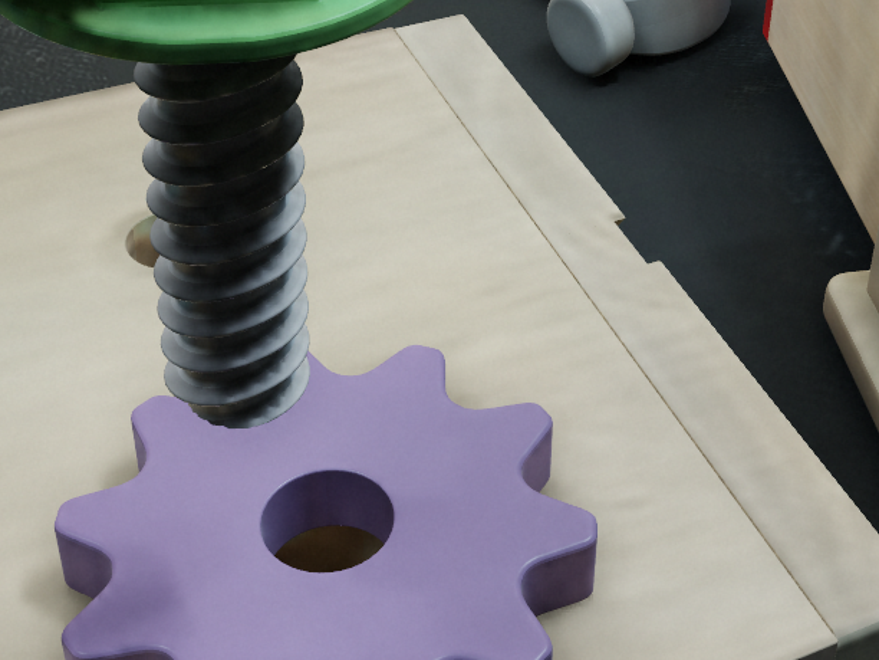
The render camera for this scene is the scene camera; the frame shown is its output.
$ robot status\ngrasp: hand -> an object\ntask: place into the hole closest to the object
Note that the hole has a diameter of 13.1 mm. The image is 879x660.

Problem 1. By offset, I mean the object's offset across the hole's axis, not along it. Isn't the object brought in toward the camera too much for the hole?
Yes

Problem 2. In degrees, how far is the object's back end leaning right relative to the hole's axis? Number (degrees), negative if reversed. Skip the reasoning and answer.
2

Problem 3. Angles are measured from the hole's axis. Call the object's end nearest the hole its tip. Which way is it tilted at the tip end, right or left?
left

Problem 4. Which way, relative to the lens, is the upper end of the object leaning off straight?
Toward the lens

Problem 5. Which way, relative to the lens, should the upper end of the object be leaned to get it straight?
Away from the lens

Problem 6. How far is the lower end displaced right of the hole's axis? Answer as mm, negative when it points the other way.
-6.4
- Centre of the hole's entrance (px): (327, 519)
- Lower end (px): (247, 382)
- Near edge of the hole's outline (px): (332, 571)
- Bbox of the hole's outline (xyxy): [261, 469, 393, 572]
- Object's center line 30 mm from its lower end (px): (231, 112)
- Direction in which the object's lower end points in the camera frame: [-0.08, 0.80, 0.60]
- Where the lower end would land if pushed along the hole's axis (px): (264, 564)
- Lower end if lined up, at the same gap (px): (316, 339)
